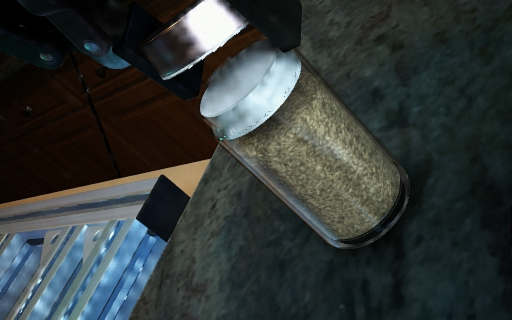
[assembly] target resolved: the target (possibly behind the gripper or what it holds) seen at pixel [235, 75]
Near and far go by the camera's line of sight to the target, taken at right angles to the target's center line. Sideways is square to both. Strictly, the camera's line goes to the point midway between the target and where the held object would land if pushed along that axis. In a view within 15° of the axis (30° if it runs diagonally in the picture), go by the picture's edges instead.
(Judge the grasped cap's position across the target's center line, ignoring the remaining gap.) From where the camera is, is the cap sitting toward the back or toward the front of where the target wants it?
back
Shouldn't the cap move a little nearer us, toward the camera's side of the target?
Yes
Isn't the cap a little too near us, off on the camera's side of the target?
No
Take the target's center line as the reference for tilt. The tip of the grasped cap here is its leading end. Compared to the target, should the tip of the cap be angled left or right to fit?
Right.
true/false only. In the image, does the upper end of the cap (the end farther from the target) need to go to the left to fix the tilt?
true
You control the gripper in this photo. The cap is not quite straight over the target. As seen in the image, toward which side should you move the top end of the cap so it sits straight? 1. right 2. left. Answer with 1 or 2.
2
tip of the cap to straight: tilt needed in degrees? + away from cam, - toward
+11°
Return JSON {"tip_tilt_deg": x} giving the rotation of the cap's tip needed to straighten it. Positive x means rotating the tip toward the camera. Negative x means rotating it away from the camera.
{"tip_tilt_deg": -11}
